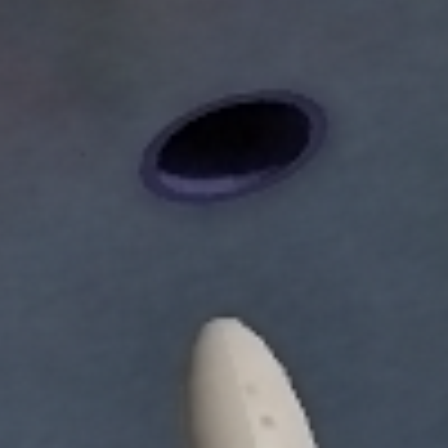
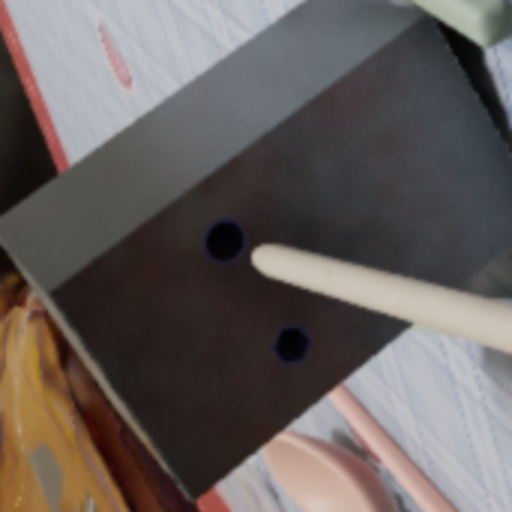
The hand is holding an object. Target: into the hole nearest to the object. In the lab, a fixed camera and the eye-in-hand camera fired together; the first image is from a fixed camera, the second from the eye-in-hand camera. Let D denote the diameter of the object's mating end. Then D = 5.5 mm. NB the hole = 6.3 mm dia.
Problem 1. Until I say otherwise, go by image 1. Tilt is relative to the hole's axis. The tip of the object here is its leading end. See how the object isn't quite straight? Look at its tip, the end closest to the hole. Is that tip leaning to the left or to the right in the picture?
Right
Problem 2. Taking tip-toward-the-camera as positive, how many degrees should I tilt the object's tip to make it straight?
-11.8 degrees
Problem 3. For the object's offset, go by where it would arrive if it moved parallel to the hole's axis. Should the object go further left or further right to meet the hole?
right
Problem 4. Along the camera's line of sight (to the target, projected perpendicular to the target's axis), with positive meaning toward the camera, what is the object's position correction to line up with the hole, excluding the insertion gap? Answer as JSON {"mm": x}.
{"mm": 2.1}
